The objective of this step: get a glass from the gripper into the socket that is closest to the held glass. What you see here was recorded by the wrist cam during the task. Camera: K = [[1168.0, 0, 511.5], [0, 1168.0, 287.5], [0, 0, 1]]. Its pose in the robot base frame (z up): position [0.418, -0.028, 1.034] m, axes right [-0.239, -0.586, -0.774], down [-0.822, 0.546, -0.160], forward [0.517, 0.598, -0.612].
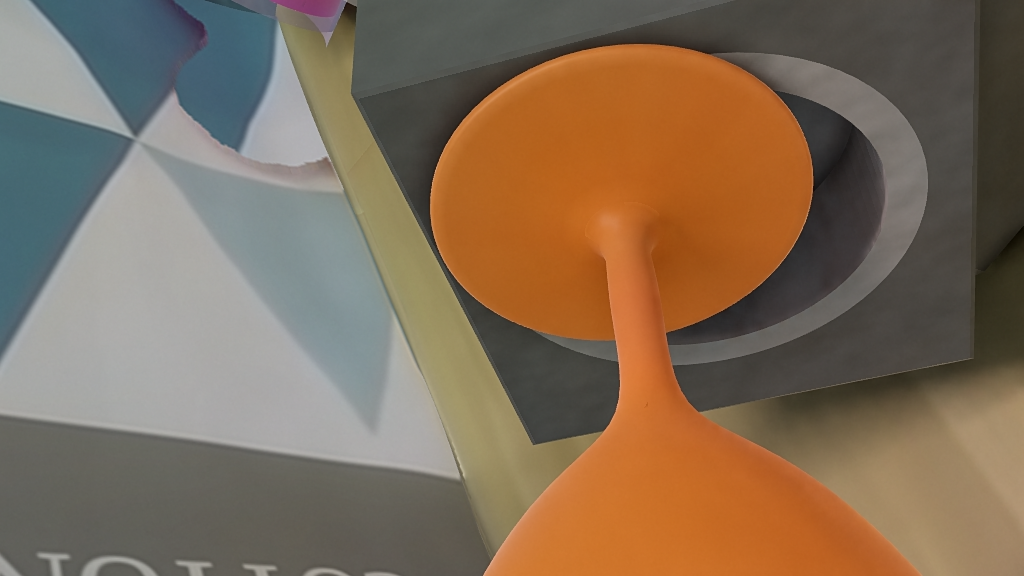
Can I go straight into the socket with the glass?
No. Tilt the glass's back end 5° away from the camera, pivoting on its leading end. Shift the glass 15.0 mm right and 15.8 mm away from the camera. Then slide it straight in.

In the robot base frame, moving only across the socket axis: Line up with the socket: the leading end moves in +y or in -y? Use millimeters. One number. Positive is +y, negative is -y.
-0.7

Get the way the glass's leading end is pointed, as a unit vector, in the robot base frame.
[0.95, 0.06, -0.29]

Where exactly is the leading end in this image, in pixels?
x=620, y=204

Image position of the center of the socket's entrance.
x=699, y=231

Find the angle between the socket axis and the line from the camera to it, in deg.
48°

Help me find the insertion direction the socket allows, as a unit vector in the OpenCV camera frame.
[-0.04, -0.76, 0.65]

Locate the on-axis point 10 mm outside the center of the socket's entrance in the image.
x=707, y=267

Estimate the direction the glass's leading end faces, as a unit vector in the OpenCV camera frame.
[-0.04, -0.70, 0.71]

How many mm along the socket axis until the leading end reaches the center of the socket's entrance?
3.3 mm

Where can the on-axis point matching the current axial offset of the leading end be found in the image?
x=702, y=243

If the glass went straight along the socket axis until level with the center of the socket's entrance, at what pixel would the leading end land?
x=618, y=192

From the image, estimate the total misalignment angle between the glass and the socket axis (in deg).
5°
